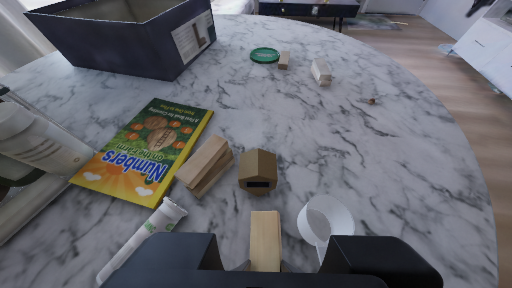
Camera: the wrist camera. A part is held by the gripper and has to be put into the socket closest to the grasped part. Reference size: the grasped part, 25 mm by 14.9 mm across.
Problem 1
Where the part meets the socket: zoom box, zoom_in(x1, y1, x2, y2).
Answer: zoom_in(190, 148, 330, 288)
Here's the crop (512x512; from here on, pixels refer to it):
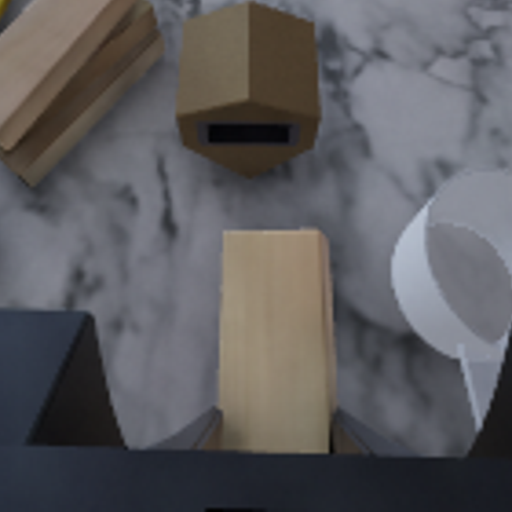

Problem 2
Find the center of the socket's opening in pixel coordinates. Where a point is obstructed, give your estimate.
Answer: (248, 134)

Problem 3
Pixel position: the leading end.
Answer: (276, 234)

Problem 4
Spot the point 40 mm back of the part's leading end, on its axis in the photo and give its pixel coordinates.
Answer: (279, 427)

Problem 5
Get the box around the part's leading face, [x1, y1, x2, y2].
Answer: [222, 228, 328, 239]

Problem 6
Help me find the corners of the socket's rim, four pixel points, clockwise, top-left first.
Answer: (205, 123), (291, 124), (288, 144), (208, 143)

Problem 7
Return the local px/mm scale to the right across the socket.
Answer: 3.2

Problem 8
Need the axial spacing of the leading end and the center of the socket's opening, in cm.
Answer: 3.23 cm

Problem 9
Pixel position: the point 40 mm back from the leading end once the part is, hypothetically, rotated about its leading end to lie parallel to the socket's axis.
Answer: (280, 428)

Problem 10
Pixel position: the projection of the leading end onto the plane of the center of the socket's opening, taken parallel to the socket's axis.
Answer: (274, 117)

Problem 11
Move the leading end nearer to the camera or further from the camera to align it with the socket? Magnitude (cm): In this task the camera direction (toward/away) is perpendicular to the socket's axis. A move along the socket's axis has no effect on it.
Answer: Unclear from this view: somewhere between 0.20 cm further and 1.50 cm further. A closer look or another angle would help.

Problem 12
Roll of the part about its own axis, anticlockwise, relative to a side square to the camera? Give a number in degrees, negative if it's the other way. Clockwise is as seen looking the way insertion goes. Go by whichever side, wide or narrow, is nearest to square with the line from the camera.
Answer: 12

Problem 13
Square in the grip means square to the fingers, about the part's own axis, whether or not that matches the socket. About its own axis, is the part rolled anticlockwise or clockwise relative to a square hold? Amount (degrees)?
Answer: Anticlockwise, 13 degrees

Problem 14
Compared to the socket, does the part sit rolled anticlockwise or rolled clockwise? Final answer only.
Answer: Anticlockwise

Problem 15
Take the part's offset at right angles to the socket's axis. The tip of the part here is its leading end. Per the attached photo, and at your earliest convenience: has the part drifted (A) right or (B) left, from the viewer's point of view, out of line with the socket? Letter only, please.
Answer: A

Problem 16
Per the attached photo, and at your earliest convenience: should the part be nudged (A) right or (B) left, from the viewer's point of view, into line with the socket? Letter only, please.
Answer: B
